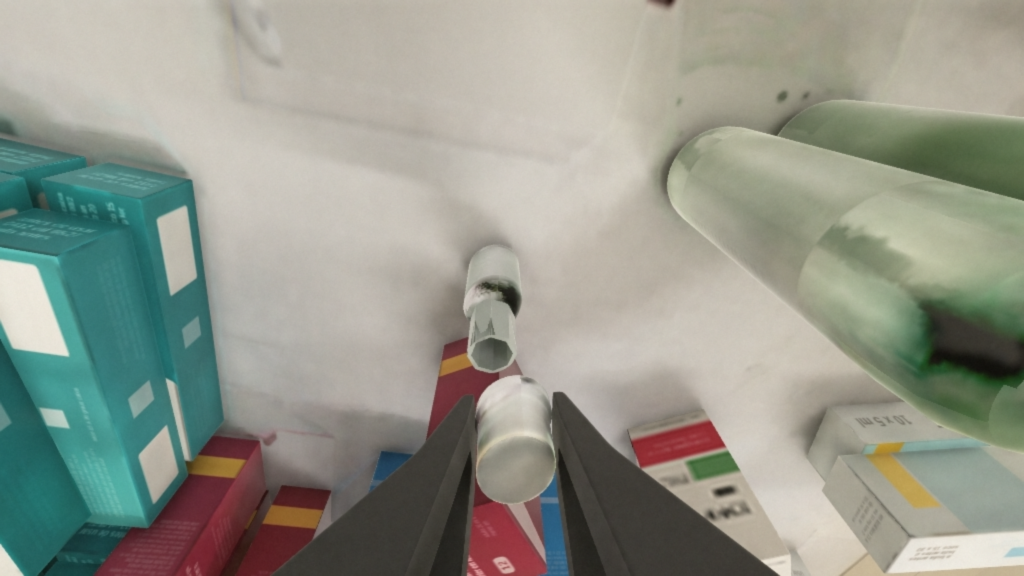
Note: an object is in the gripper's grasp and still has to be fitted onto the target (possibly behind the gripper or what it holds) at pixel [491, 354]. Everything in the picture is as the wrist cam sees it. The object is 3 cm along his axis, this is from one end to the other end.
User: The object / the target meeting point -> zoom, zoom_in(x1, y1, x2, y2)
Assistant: zoom_in(350, 246, 680, 576)
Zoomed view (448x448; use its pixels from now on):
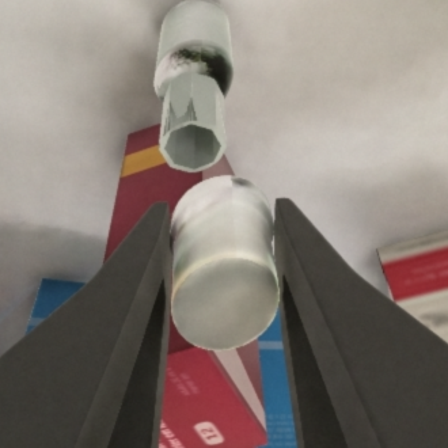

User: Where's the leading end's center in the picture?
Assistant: (220, 219)

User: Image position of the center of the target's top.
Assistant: (192, 147)

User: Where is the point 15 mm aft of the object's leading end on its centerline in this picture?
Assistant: (222, 257)

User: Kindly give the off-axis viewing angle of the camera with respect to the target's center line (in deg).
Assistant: 38

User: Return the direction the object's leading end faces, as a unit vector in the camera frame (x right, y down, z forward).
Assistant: [-0.02, -0.19, 0.98]

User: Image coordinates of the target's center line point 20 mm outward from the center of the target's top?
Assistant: (191, 202)

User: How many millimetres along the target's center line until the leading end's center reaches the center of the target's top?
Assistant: 25.3 mm

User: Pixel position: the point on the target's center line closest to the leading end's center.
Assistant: (190, 219)

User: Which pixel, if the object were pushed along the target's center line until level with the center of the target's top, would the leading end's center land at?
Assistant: (217, 146)

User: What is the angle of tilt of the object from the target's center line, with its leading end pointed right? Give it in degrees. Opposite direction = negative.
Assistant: 0

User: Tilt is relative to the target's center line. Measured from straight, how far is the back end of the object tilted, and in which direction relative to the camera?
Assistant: 18°, toward the camera
